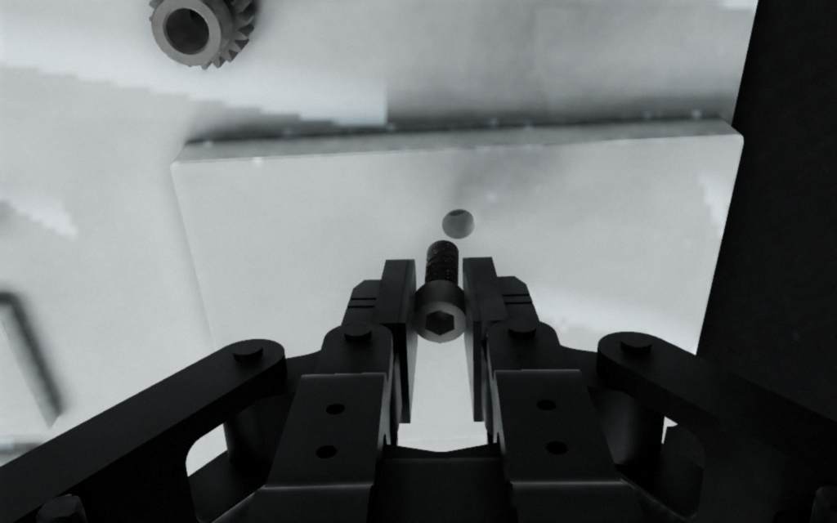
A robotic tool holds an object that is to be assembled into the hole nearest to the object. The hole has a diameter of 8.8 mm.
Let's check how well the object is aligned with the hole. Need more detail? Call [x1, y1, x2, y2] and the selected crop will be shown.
[340, 160, 530, 350]
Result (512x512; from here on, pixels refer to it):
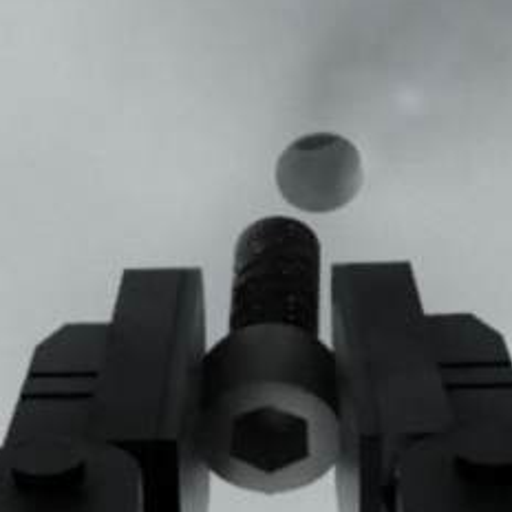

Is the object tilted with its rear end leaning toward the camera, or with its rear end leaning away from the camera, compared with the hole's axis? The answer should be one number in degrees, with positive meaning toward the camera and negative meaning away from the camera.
-4
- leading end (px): (277, 247)
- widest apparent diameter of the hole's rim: 88 px
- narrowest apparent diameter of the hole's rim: 77 px
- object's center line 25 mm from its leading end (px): (269, 414)
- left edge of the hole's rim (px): (277, 180)
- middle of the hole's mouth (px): (320, 173)
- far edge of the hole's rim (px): (326, 211)
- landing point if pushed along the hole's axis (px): (270, 189)
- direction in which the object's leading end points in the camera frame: [0.06, -0.59, 0.81]

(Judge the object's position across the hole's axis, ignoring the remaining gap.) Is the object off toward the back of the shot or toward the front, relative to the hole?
Toward the back

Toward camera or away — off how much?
1.0 mm away from the camera.
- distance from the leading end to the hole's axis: 5.5 mm
